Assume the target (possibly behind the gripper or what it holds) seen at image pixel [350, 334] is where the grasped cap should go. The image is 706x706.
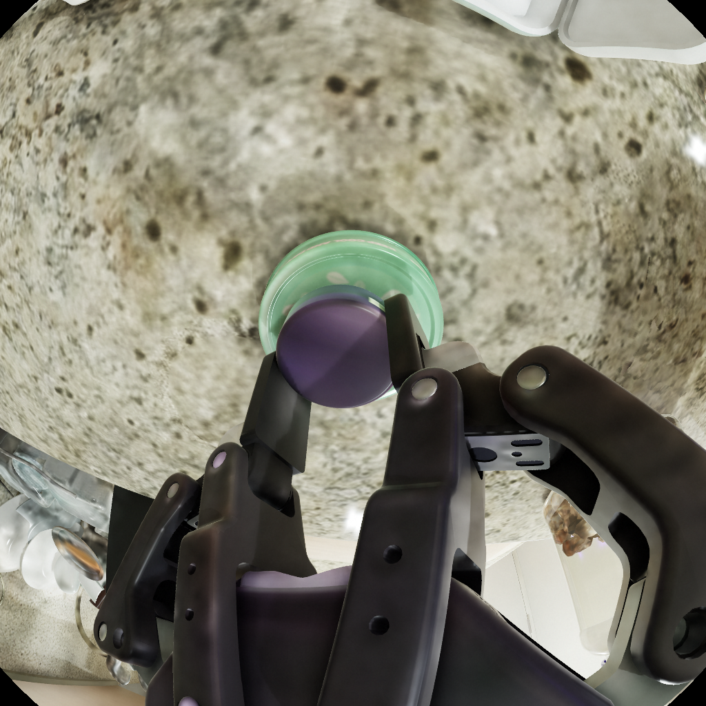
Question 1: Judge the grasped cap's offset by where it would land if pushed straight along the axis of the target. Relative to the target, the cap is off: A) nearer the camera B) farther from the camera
A
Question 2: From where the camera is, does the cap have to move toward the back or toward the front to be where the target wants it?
back
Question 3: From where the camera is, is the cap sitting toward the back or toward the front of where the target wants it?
front
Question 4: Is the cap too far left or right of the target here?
left
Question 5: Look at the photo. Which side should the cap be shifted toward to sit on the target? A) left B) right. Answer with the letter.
B
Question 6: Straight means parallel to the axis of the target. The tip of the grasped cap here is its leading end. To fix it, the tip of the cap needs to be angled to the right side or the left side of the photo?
It needs to be angled to the left side.
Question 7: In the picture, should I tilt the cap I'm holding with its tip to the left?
Yes
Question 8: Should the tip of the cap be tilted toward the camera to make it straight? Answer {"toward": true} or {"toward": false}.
{"toward": true}
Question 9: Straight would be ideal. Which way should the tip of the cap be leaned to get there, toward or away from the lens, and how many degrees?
Toward the lens, 2.5°
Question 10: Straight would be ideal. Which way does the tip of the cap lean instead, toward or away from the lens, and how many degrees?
Away from the lens, 2.5°
